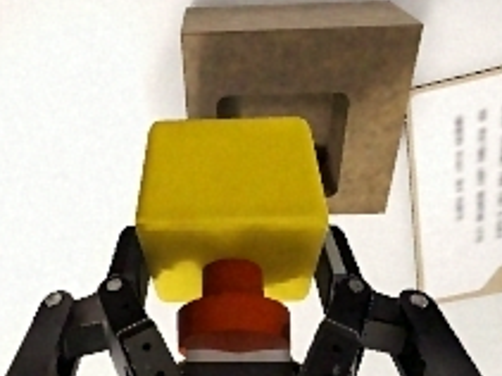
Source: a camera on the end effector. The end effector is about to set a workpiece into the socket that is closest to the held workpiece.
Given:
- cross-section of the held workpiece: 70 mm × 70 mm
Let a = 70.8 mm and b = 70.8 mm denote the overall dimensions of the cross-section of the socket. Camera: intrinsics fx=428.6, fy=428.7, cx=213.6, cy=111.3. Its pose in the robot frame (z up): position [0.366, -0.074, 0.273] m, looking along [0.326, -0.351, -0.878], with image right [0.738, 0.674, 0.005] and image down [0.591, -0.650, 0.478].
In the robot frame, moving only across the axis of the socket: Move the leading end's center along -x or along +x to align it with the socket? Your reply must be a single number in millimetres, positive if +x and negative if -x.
31.3
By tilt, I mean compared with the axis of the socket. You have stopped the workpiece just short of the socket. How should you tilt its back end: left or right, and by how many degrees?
Right, 3.2°
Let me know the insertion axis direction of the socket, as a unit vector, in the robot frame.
[0.00, 0.00, -1.00]
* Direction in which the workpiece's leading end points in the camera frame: [0.00, -0.70, 0.71]
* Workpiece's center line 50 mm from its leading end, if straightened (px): (233, 238)
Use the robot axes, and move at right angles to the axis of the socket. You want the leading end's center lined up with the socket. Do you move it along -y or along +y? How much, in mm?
+y, 11.0 mm
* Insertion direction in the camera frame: [0.00, -0.48, 0.88]
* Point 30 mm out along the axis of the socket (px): (288, 183)
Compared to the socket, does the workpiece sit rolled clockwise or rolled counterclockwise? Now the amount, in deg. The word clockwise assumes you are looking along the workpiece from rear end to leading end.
0.0 degrees
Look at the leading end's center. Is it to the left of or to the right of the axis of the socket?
Left
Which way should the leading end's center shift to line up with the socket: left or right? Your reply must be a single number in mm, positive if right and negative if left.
27.7
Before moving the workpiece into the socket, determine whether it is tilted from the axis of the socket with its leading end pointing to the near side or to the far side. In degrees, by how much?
Near side, 15.7 degrees
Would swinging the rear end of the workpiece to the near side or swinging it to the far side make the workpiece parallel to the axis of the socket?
Near side
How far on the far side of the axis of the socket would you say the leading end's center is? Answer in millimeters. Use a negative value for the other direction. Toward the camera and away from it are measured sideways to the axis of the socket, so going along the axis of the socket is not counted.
-18.2
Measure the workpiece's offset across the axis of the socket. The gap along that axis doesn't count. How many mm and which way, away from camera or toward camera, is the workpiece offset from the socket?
18.2 mm toward the camera.
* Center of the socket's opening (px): (280, 150)
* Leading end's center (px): (229, 163)
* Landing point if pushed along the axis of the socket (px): (227, 130)
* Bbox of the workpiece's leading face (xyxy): [153, 114, 303, 202]
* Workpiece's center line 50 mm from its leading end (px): (231, 260)
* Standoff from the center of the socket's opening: 30.8 mm
